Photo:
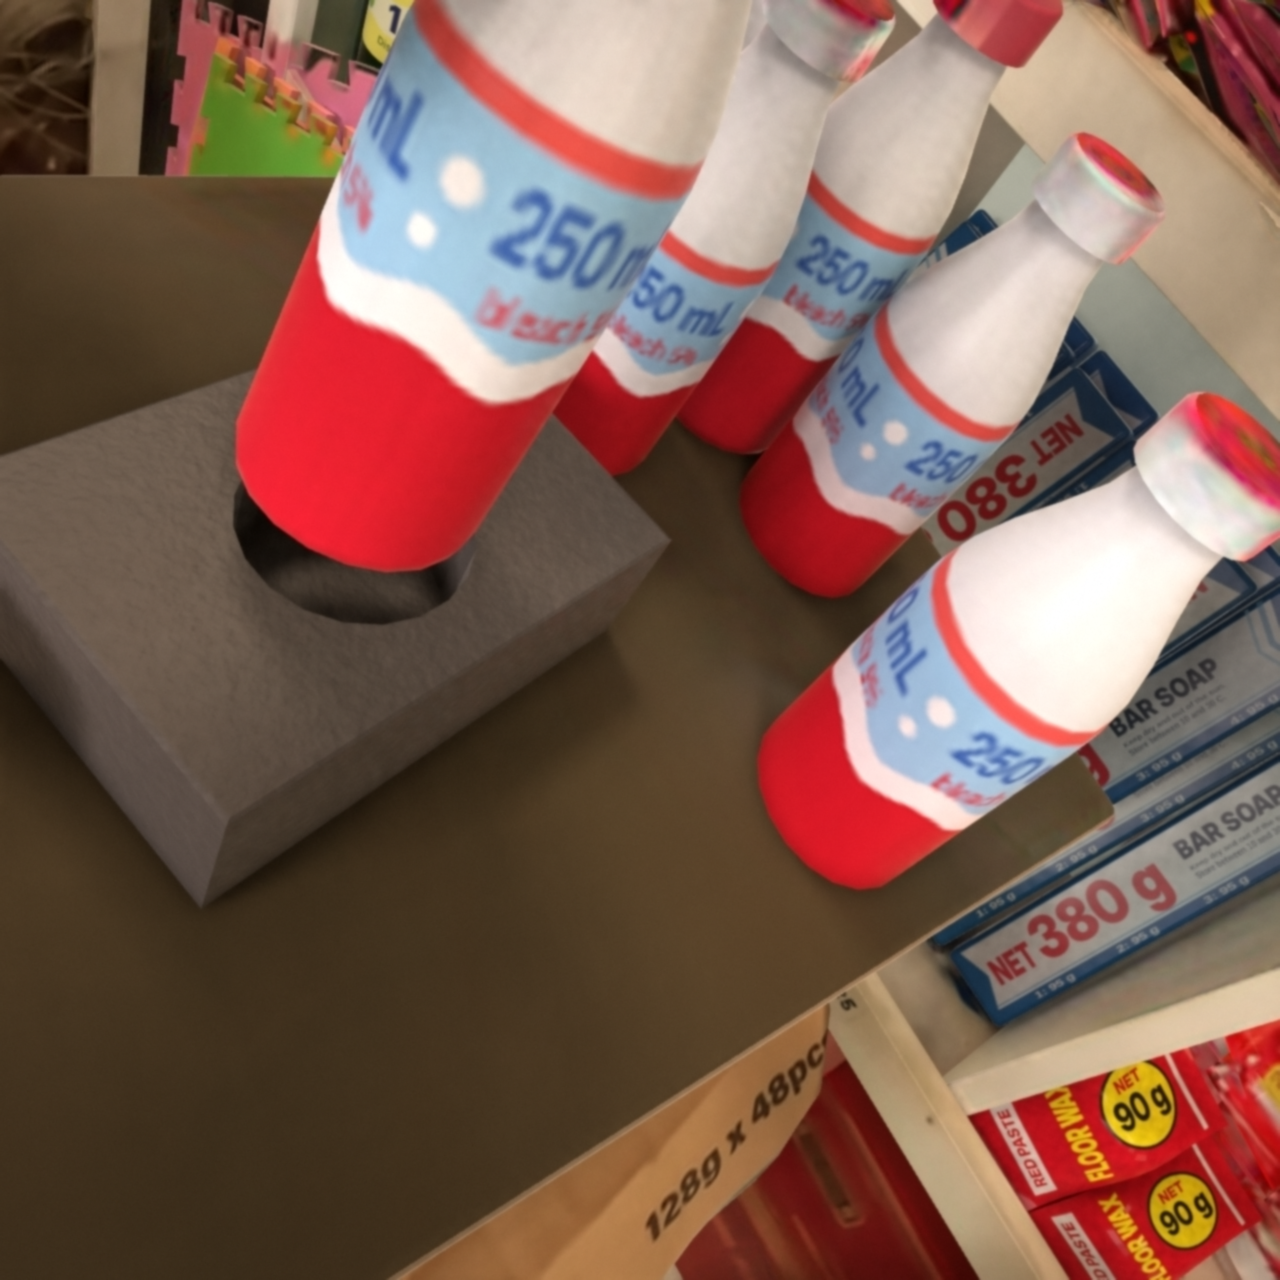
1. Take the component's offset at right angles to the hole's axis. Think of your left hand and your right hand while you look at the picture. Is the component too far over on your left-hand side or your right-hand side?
It's too far over on the left-hand side.
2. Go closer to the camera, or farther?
Farther.
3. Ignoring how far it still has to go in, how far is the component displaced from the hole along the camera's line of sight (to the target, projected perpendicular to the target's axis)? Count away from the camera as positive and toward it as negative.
-2 mm
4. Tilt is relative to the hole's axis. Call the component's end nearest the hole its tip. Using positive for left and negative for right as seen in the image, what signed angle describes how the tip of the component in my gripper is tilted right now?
7°
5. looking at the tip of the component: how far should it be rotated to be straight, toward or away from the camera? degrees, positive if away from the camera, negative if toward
+10°
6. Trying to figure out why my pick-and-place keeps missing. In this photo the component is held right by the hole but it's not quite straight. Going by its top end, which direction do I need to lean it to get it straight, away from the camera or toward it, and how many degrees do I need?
Toward the camera, 10°
